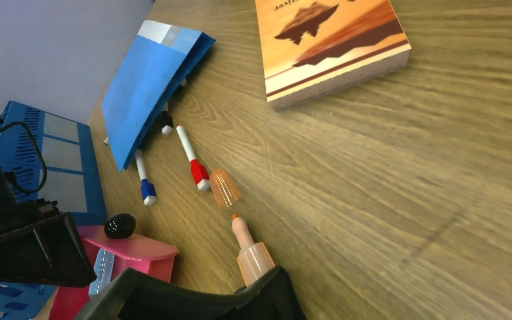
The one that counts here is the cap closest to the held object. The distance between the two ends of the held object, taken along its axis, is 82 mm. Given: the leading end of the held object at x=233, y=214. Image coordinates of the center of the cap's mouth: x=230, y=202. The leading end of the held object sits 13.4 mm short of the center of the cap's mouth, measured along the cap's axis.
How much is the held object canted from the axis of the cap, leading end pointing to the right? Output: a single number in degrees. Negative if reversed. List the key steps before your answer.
Leading end at x=233, y=214
50 mm back along its center line: x=259, y=271
If it were straight, that would be at x=260, y=270
The difference has a component of 1.8 px to the left
At about 1.36 px/mm, that's 1.8 / 1.36 = 1.3 mm
Its rear end leans asin(1.3 / 50) = 1° that way, so its leading end points to the right
Final answer: 1

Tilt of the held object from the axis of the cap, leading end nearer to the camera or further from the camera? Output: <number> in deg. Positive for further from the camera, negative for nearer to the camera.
2
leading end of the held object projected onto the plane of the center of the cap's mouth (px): x=228, y=201
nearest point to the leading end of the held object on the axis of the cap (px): x=235, y=214
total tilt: 3 degrees
